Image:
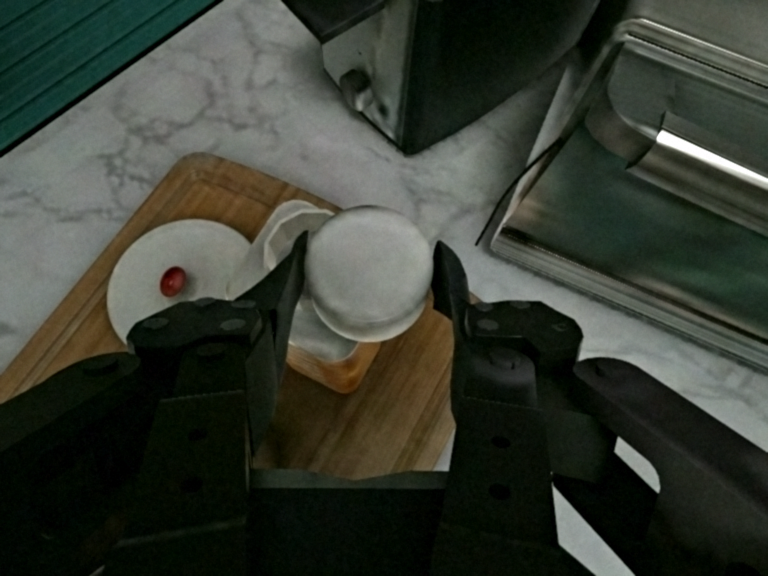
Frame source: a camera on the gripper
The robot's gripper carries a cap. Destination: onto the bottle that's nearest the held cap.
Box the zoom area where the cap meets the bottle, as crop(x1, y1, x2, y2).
crop(220, 100, 610, 490)
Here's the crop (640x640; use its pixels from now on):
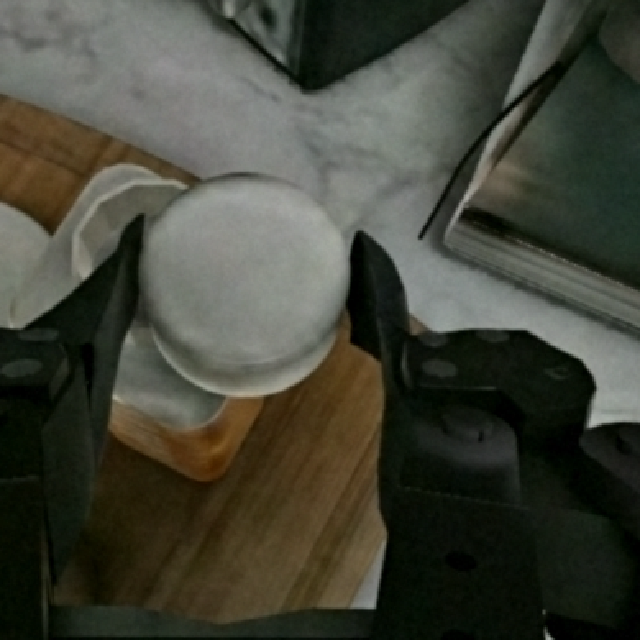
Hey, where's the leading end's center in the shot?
[245, 302]
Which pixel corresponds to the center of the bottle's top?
[152, 251]
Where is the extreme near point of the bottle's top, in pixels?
[160, 329]
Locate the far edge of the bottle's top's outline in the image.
[145, 177]
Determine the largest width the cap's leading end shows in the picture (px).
193 px
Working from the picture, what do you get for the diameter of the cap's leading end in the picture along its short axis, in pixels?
184 px
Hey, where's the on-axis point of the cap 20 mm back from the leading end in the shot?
[246, 269]
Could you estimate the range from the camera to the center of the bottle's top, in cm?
18.5 cm
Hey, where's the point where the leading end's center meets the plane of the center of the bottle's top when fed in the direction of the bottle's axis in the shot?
[245, 308]
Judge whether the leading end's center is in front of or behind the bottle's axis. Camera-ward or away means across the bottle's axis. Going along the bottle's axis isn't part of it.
in front
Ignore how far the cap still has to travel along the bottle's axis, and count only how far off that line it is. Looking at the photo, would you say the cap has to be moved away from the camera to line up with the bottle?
Yes
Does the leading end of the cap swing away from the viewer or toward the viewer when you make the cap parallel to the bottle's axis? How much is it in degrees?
away, 0.4 degrees
